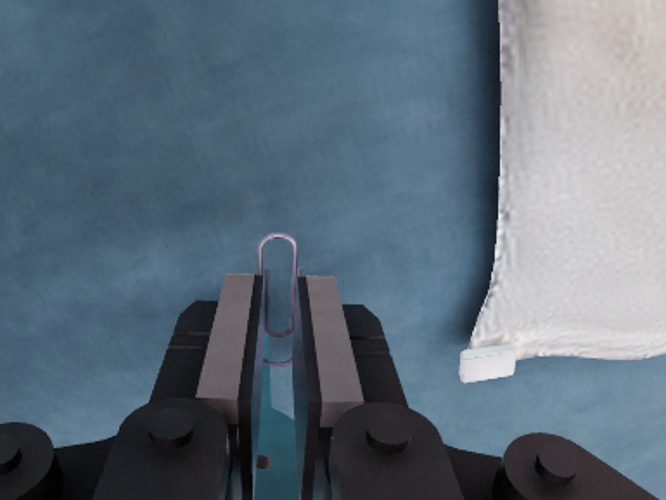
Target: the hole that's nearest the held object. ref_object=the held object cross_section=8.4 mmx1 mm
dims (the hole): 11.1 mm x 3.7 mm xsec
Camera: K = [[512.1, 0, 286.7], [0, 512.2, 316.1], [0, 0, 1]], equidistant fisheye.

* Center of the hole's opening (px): (244, 459)
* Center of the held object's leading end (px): (277, 366)
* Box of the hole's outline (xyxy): [219, 450, 269, 469]
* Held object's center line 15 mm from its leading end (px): (279, 301)
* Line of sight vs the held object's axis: 54.2 degrees
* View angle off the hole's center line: 37.1 degrees
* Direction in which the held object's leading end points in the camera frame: [-0.03, 0.86, 0.50]
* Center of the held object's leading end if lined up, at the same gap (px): (264, 383)
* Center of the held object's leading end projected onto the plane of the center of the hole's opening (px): (256, 443)
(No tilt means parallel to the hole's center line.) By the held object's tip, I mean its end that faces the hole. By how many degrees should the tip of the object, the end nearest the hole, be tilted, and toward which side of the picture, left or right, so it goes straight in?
11.6° to the left
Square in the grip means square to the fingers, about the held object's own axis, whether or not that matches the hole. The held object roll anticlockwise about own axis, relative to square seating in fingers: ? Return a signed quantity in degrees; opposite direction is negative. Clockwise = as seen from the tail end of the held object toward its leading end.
4.7
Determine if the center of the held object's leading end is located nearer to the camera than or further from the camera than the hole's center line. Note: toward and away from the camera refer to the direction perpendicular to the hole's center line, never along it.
Further
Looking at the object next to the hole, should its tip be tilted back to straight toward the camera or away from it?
Its tip should be tilted back away from the camera.
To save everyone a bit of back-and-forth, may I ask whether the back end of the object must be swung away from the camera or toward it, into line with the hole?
Toward
